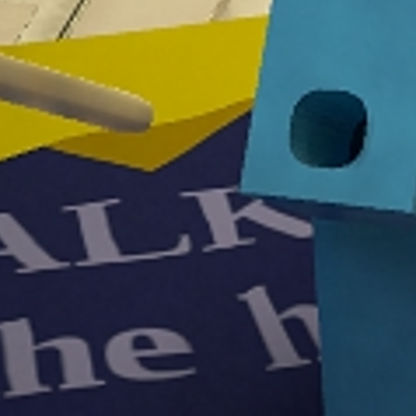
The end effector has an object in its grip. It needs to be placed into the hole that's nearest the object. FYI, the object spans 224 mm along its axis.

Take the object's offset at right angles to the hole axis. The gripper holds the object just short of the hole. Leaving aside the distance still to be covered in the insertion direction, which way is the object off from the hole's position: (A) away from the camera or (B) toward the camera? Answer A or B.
A

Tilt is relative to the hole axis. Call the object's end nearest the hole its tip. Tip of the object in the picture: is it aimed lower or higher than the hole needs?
higher

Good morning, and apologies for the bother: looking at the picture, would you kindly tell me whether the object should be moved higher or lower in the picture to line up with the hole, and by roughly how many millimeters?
Higher, by 5 mm

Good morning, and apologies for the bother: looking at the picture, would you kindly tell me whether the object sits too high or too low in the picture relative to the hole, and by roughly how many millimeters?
Too low, by 5 mm

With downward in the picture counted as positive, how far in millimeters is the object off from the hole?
+5 mm
